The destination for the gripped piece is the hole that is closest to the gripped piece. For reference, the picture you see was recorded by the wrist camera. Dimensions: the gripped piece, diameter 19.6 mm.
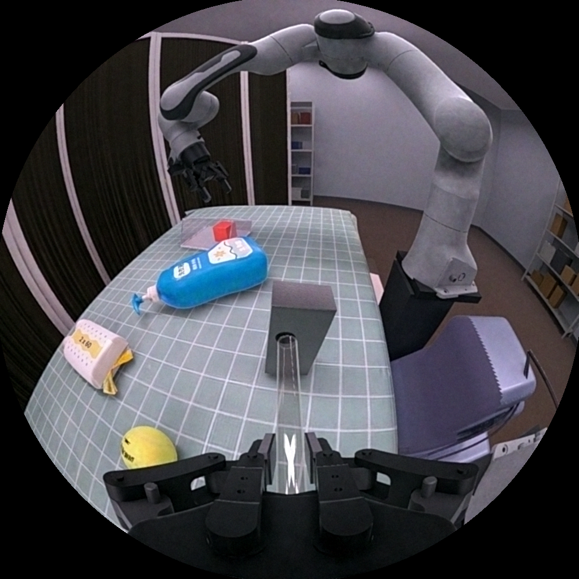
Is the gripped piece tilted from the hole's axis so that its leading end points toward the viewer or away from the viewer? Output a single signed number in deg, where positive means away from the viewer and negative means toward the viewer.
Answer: 7

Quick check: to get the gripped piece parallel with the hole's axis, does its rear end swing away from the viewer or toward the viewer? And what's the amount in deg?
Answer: away, 7°

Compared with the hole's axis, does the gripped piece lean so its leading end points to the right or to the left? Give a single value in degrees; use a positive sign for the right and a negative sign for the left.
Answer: -1

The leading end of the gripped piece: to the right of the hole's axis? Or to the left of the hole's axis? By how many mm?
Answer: right, 1.9 mm
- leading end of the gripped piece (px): (287, 342)
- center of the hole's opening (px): (285, 338)
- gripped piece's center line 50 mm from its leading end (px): (288, 385)
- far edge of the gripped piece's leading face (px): (287, 348)
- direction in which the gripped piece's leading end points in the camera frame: [-0.03, -0.55, 0.84]
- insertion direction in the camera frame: [-0.01, -0.65, 0.76]
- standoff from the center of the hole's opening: 4.7 mm
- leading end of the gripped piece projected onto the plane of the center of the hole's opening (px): (287, 338)
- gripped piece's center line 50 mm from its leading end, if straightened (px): (287, 388)
